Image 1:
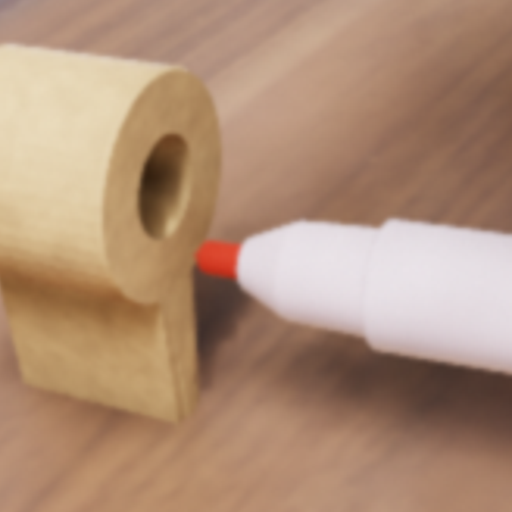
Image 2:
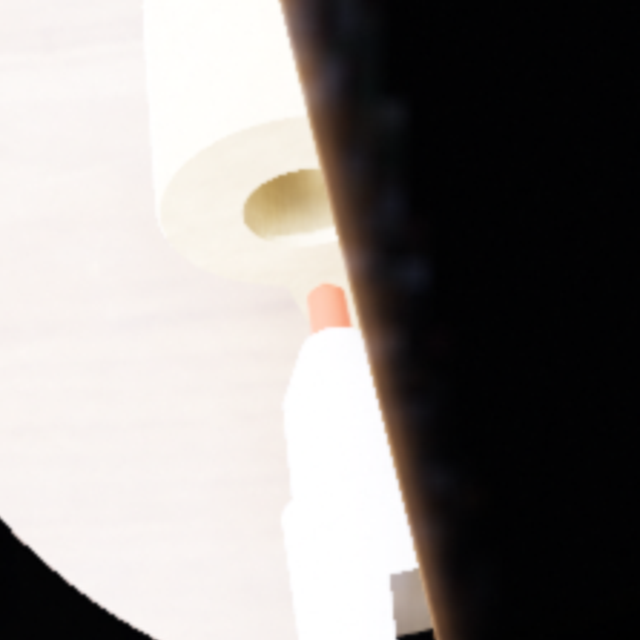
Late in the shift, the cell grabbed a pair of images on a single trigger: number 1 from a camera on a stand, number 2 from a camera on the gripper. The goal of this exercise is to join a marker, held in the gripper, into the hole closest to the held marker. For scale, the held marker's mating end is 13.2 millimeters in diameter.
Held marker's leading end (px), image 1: (193, 254)
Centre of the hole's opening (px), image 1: (166, 186)
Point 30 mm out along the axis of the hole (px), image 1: (376, 223)
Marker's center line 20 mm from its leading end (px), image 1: (331, 276)
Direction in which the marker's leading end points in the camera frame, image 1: [-0.89, -0.08, 0.44]
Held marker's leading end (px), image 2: (323, 280)
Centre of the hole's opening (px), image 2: (310, 208)
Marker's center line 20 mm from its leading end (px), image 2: (351, 441)
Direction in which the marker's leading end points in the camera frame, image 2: [-0.17, -0.86, 0.47]
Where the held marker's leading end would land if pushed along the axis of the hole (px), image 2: (320, 256)
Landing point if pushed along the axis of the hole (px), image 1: (172, 250)
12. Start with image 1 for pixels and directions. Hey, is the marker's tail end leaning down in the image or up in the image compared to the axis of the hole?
Up
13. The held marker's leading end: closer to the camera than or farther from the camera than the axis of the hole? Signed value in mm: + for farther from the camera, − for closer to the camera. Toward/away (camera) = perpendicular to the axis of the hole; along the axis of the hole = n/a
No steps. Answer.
5
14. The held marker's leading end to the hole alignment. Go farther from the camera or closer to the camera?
Closer
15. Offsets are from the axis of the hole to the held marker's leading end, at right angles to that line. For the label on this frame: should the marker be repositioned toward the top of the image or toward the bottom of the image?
Top
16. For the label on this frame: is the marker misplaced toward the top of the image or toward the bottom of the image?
Bottom
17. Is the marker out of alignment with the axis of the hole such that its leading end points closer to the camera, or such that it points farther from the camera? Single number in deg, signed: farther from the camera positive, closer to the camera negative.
-1
